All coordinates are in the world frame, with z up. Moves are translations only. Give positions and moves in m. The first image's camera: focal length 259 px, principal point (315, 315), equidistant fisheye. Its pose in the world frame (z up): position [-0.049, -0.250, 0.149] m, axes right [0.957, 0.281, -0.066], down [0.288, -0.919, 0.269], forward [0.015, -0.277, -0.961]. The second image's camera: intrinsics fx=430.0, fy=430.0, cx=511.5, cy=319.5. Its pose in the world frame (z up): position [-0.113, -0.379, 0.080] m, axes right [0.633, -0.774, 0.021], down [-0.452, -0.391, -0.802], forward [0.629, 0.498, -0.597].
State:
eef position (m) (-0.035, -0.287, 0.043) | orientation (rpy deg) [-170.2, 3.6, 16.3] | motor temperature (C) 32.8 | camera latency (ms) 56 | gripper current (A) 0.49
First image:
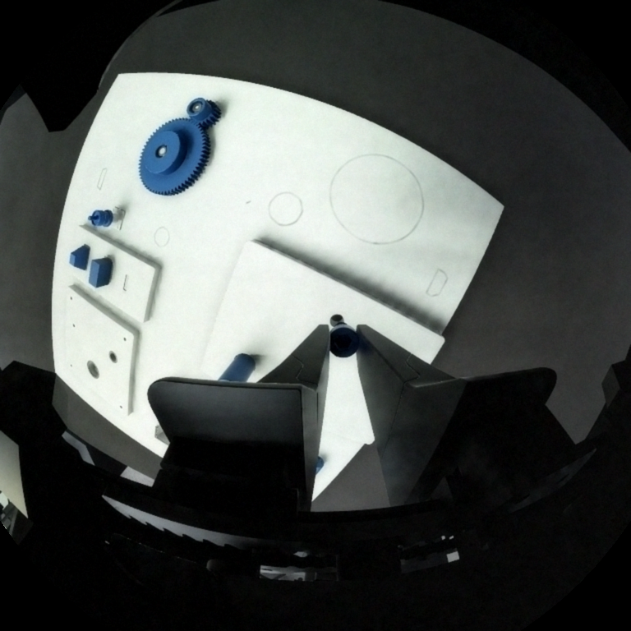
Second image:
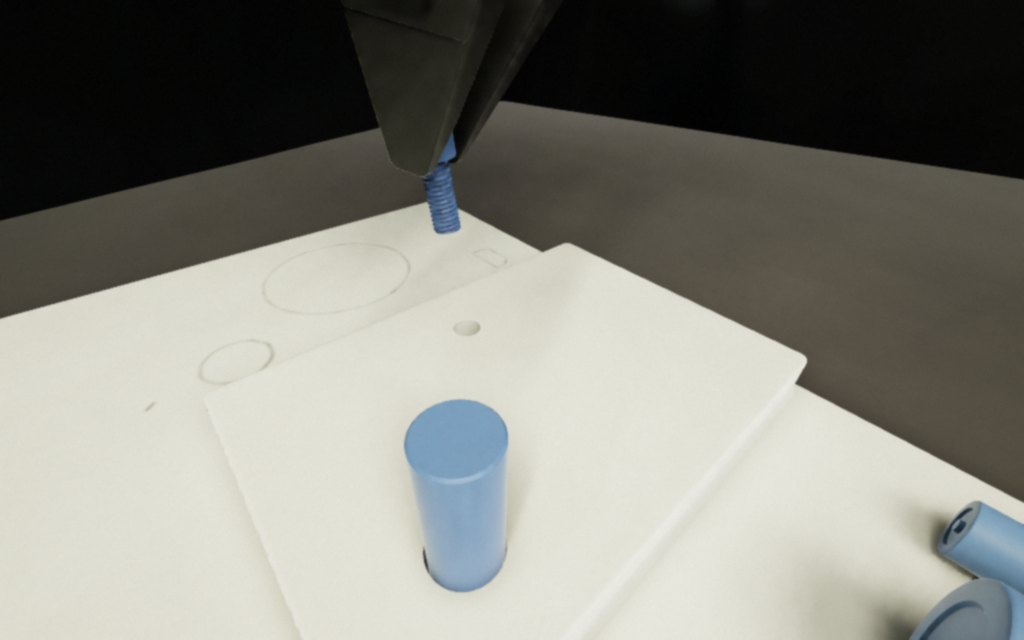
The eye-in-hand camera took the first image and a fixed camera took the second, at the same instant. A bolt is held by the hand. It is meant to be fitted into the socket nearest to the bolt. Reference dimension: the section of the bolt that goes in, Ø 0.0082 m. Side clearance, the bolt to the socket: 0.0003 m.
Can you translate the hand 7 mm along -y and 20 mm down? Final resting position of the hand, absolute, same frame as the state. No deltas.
(-0.035, -0.294, 0.023)
